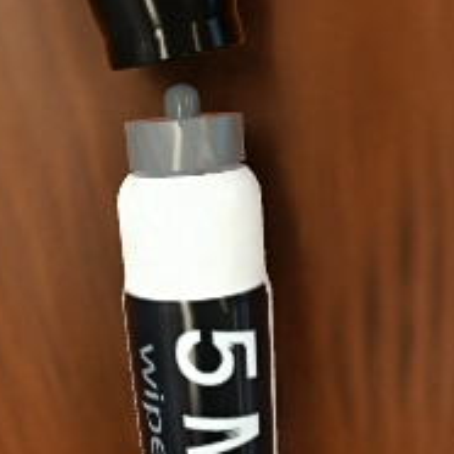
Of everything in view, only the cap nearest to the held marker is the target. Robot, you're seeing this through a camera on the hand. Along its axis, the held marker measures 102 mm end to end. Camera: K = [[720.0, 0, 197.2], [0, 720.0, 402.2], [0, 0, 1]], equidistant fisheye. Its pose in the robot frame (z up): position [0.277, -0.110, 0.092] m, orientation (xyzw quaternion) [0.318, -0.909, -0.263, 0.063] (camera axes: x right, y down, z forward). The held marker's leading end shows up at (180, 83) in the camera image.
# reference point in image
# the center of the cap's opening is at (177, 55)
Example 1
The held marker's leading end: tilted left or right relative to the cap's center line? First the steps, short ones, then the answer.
Leading end at (180, 83)
30 mm back along its center line: (200, 335)
If it were straight, that would be at (233, 322)
The difference has a component of 34.3 px left
At about 8.14 px/mm, that's 34.3 / 8.14 = 4.2 mm
Its back end leans asin(4.2 / 30) = 8° that way, so its leading end points right
Final answer: right
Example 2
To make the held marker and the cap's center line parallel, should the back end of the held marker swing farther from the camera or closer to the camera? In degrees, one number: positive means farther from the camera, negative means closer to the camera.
+5
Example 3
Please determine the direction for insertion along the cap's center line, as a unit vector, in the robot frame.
[0.77, -0.64, 0.01]
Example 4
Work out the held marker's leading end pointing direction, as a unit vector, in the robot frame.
[0.67, -0.74, -0.10]
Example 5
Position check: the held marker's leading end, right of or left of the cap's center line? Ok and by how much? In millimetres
0.3 mm left
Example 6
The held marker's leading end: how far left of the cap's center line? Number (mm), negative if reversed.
+0.3
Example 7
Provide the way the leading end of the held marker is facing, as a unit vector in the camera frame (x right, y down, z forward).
[-0.08, -0.90, -0.43]
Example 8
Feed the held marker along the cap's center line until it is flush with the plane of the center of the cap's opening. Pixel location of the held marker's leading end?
(174, 56)
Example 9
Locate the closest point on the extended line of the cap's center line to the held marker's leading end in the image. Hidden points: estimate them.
(183, 81)
